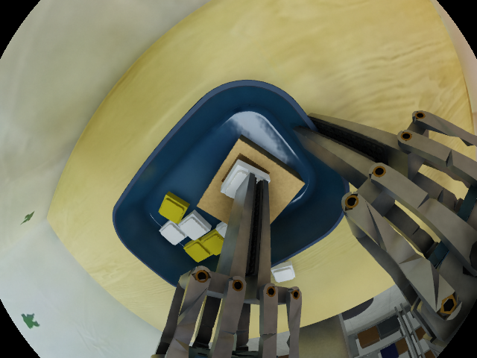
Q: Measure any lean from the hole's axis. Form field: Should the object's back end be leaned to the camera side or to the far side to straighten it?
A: The back end should be leaned 12° to the camera side.
